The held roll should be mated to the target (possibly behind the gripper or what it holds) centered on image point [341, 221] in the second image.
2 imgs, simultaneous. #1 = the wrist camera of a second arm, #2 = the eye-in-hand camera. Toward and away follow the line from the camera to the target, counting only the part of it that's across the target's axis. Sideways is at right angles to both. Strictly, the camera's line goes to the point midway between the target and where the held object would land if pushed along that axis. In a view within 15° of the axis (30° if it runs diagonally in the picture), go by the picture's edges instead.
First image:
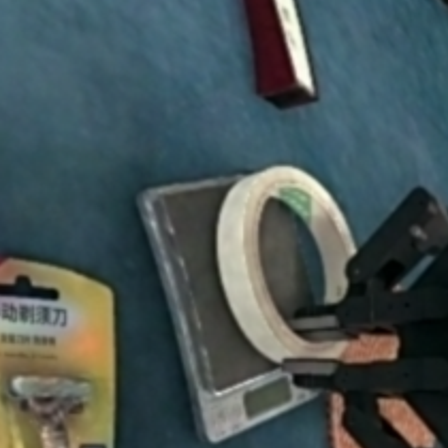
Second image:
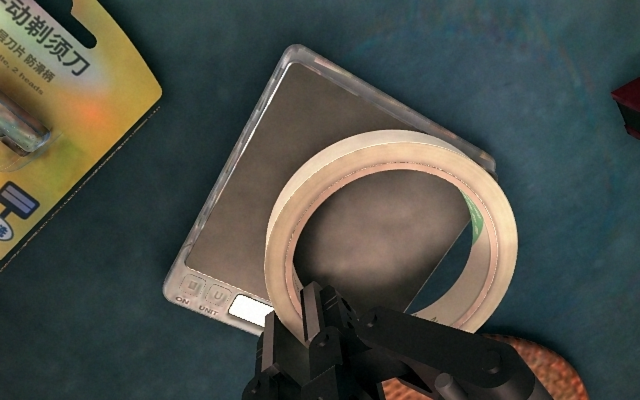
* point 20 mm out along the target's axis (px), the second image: [349, 243]
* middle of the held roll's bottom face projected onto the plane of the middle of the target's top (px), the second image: [380, 238]
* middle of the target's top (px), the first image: [254, 277]
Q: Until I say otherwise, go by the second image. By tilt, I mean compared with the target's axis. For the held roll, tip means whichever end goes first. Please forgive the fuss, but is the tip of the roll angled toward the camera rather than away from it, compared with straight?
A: No
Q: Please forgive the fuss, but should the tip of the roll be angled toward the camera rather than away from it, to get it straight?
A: Yes
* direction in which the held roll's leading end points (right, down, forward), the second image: [-0.07, -0.36, 0.93]
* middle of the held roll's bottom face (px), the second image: [383, 243]
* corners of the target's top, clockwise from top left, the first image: [158, 192], [280, 175], [326, 351], [214, 397]
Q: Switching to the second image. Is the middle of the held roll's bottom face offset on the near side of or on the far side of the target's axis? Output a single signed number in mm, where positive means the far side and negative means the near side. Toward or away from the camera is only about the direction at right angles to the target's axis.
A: 14.4
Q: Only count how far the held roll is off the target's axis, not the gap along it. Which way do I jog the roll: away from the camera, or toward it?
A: toward
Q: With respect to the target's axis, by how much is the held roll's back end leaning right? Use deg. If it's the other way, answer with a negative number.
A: -1
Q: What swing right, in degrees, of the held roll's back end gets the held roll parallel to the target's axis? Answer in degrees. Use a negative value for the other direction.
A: 1
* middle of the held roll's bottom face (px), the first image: [281, 268]
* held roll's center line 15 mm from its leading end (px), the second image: [390, 260]
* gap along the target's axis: 5.2 mm
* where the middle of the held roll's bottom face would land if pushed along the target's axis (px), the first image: [275, 269]
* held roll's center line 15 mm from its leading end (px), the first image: [301, 265]
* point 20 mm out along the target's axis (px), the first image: [282, 272]
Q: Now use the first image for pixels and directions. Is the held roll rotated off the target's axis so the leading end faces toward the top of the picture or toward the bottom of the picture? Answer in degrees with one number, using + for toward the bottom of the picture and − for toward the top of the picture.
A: 0
